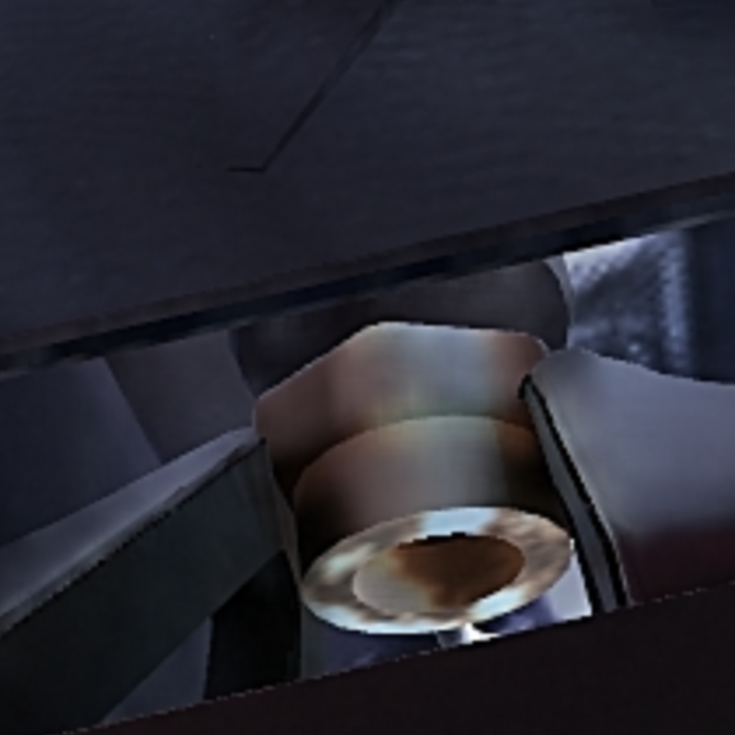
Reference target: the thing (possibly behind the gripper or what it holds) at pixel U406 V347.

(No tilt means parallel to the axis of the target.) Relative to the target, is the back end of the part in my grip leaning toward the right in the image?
Yes
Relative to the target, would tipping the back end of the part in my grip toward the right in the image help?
No
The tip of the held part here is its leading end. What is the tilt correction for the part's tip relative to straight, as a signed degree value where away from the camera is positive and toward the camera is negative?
+15°
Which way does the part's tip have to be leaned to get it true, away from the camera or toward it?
Away
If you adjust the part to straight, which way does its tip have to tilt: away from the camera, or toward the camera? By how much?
Away from the camera, 15 degrees
